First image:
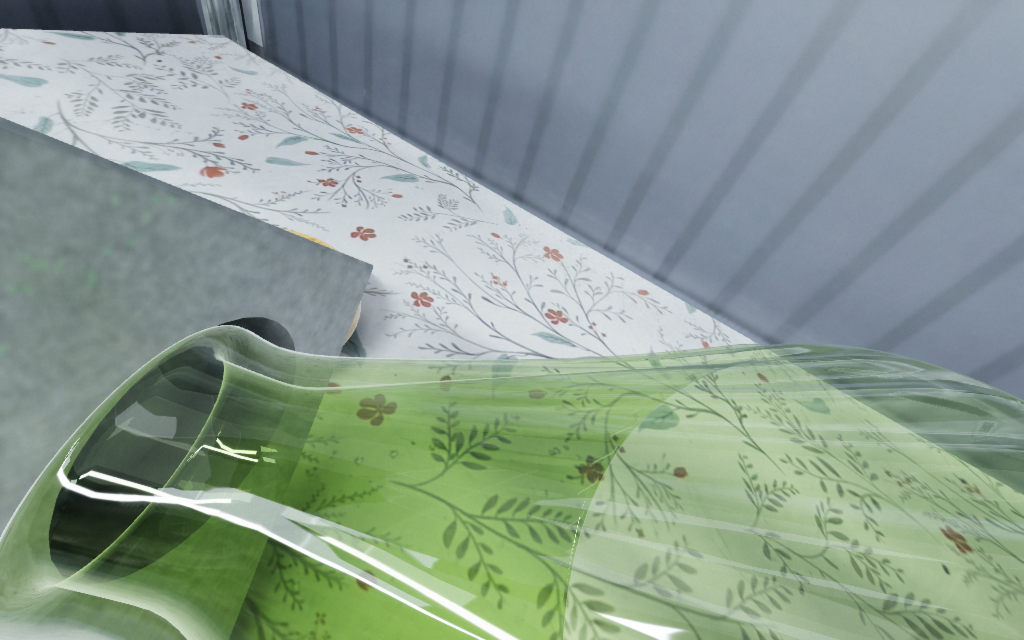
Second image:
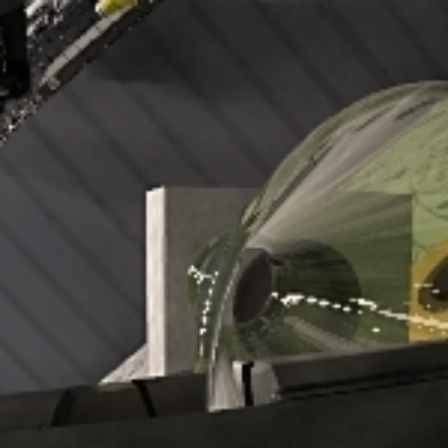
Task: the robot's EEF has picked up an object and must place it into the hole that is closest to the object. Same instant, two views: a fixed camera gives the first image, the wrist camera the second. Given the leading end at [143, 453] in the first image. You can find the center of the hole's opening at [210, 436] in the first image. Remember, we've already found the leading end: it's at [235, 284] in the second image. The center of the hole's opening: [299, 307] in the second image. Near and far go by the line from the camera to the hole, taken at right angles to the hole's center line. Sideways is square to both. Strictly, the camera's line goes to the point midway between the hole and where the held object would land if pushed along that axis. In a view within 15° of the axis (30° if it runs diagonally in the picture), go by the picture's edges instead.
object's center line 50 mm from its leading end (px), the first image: [557, 585]
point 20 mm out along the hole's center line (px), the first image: [327, 482]
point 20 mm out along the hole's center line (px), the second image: [324, 317]
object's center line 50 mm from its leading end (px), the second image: [345, 323]
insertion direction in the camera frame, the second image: [-0.33, -0.12, 0.94]
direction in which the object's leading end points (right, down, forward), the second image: [-0.54, -0.18, 0.82]
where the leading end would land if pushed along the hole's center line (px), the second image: [228, 281]
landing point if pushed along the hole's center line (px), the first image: [73, 425]

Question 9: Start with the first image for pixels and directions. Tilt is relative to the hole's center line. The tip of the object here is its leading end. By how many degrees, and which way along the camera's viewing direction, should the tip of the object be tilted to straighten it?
14° away from the camera

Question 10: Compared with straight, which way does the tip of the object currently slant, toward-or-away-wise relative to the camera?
Toward the camera

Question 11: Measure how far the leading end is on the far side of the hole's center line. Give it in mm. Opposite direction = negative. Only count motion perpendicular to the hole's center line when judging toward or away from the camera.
-23

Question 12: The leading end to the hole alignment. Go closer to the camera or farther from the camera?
farther

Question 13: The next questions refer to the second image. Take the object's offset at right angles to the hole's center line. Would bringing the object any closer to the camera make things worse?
Yes

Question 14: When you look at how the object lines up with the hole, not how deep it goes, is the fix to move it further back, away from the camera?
Yes
